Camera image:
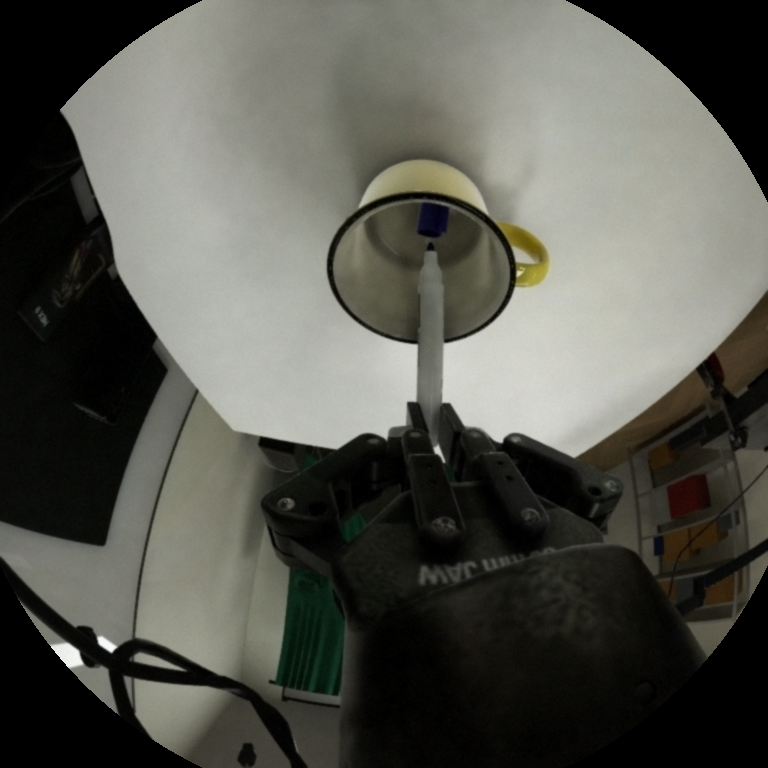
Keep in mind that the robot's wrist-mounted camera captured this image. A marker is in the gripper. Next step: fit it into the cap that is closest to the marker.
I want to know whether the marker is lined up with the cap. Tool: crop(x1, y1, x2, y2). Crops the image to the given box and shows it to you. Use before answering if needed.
crop(370, 210, 470, 310)
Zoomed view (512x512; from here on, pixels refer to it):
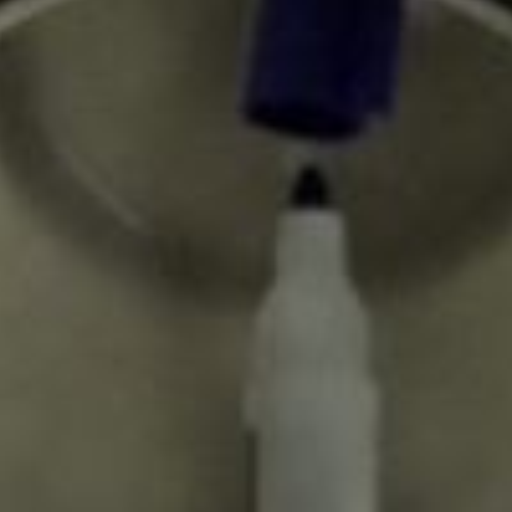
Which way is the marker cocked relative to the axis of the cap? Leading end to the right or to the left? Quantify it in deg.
Left, 8°
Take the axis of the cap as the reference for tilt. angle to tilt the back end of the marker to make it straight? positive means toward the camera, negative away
-7°
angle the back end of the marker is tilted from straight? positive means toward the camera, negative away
+7°
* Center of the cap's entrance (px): (301, 121)
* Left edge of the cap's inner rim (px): (245, 112)
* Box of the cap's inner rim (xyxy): [245, 100, 357, 140]
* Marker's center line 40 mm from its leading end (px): (312, 485)
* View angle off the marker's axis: 65°
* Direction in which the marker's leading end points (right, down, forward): [0.02, -1.00, -0.06]
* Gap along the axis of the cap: 0.5 cm
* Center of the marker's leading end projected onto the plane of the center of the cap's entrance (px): (315, 128)
